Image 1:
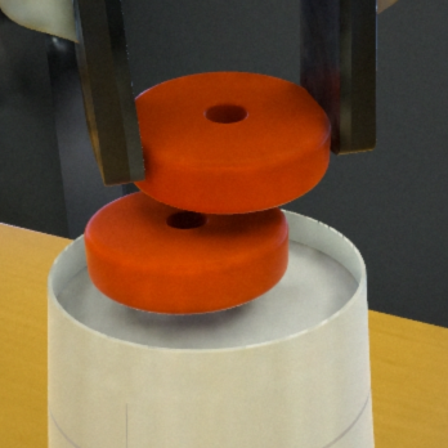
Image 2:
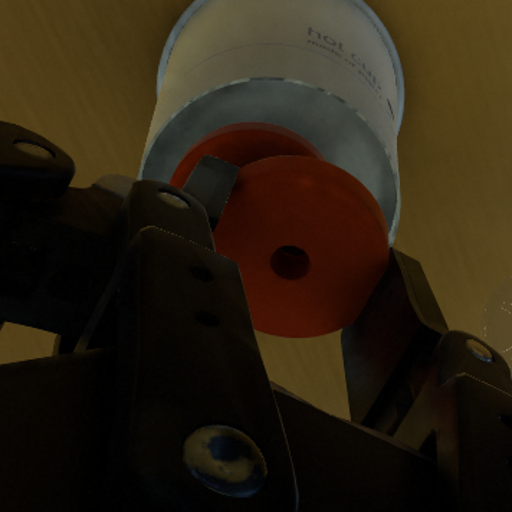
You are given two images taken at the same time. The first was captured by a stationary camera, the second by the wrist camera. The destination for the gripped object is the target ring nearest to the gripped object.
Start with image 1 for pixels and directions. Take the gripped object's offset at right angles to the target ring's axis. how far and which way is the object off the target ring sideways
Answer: 7.7 mm right
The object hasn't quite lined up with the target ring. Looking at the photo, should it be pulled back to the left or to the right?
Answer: It should be pulled back to the left.
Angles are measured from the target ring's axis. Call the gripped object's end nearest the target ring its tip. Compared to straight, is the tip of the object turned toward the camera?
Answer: No
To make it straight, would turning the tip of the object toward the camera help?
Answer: Yes
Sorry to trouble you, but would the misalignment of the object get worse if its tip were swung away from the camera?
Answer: Yes
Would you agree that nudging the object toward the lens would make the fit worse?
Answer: No
